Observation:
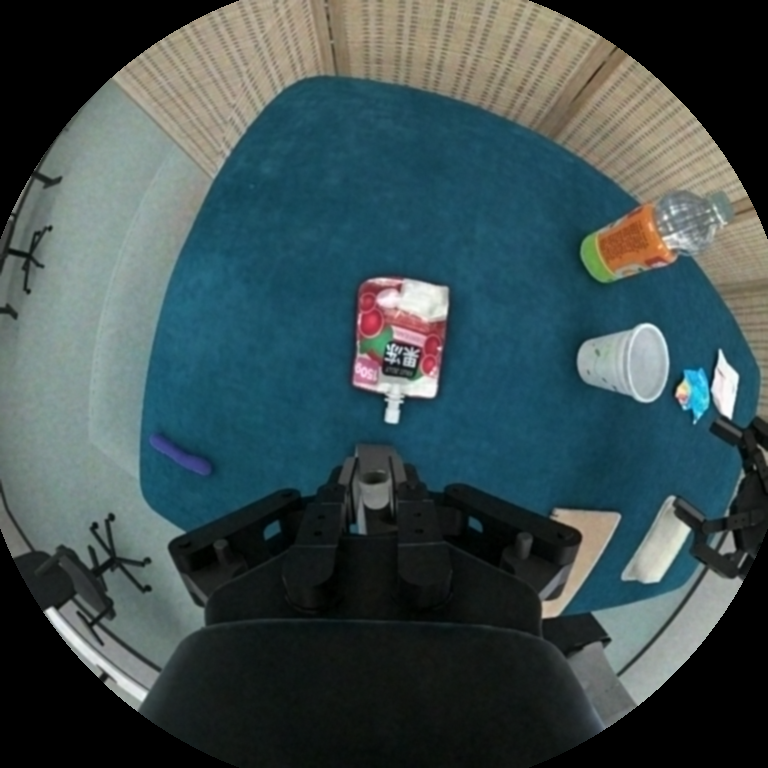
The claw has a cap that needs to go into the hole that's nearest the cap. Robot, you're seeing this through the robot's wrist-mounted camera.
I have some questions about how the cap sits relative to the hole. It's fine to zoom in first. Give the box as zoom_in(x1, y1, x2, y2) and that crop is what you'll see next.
zoom_in(310, 410, 440, 540)
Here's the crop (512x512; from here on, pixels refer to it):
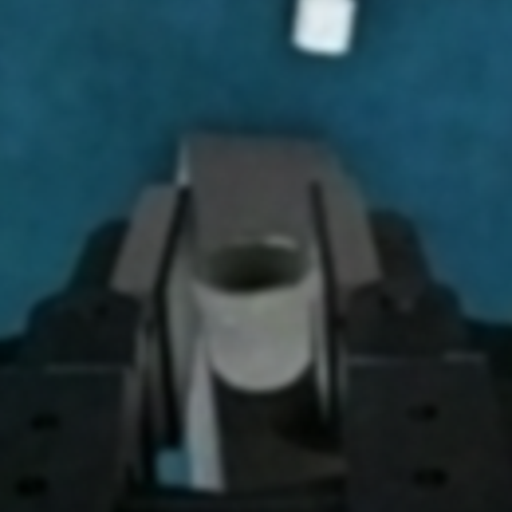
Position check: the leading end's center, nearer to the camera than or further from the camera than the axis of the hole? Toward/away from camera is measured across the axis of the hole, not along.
further
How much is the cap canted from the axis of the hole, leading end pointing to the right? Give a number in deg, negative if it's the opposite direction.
8
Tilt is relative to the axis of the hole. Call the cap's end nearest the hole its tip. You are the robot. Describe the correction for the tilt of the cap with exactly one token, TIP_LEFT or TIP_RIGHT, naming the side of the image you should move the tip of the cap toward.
TIP_LEFT
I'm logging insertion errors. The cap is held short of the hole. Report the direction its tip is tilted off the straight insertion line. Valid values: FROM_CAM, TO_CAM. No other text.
FROM_CAM
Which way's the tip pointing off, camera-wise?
Away from the camera.
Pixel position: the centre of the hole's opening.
[337, 416]
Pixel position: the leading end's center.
[261, 366]
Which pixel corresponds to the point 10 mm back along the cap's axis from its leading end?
[257, 307]
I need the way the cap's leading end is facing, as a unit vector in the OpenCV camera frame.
[0.06, 0.98, 0.17]
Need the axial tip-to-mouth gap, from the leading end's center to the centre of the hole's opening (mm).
4.7
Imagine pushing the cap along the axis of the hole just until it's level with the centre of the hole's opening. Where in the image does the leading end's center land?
[259, 393]
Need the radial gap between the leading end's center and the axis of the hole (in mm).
12.1
